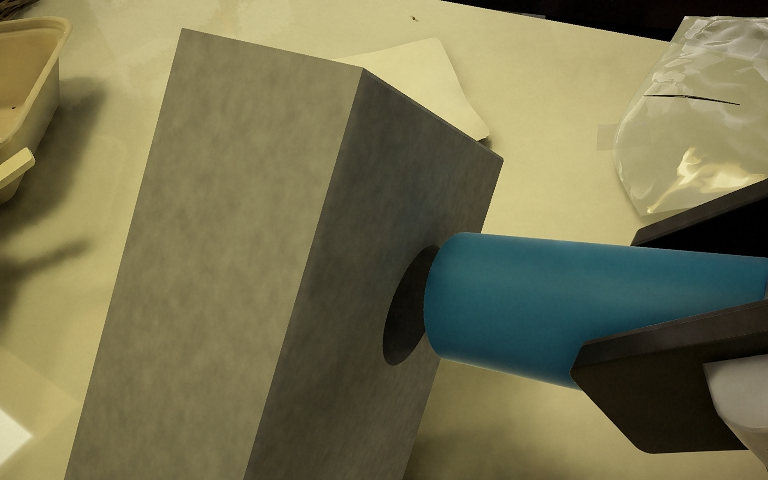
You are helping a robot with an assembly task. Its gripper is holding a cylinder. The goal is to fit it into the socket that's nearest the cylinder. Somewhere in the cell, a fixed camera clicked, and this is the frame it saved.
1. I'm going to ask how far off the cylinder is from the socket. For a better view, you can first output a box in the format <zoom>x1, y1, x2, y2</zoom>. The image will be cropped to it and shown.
<zoom>250, 0, 690, 440</zoom>
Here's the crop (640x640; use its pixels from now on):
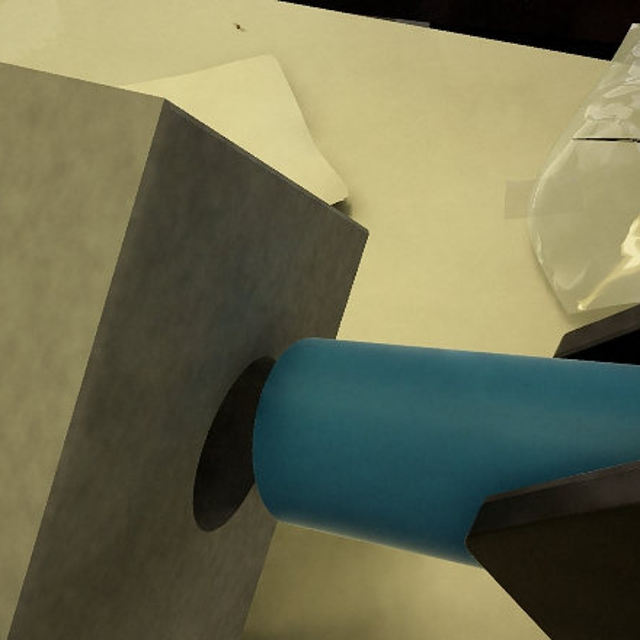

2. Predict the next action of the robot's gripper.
Swing the cylinder's back end 10° toward the bottom of the picture and 13° to the far side, pivoting on its leading end. Shift the cylinder 6 mm toward the bottom of the picture and 3 mm to the far side. Then push it straight in.

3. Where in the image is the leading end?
(301, 430)

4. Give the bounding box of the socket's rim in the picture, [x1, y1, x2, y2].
[192, 355, 281, 532]

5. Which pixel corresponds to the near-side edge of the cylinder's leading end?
(253, 414)

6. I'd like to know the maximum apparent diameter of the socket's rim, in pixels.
186 px

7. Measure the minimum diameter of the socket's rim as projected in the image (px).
63 px

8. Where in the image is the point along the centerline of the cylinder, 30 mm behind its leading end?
(496, 460)

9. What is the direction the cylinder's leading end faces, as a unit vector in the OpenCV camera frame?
[-0.80, -0.08, 0.59]

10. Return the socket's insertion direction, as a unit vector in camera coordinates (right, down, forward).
[-0.86, -0.30, 0.41]

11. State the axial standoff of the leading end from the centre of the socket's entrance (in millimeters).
10 mm

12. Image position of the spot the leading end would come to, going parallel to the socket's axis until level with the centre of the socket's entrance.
(246, 409)

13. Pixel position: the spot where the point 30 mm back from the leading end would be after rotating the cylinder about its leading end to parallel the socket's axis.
(495, 502)
